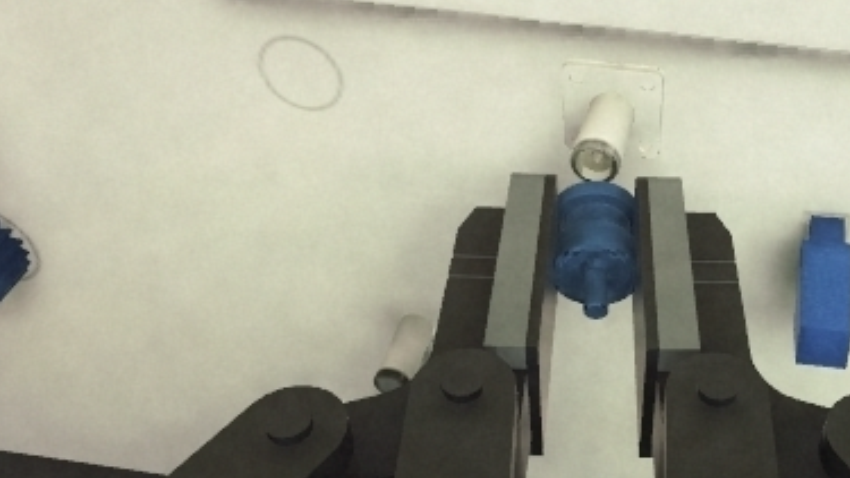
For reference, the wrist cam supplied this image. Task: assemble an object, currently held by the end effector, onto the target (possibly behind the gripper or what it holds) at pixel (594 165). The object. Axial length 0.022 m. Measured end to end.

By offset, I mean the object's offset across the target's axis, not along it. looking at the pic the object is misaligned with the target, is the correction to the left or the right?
to the left

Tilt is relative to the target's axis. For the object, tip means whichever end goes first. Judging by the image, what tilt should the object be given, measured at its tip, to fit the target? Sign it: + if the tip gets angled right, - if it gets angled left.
10°

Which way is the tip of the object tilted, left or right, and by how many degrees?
Left, 10 degrees

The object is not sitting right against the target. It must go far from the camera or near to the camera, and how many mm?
Near to the camera, by 3 mm.
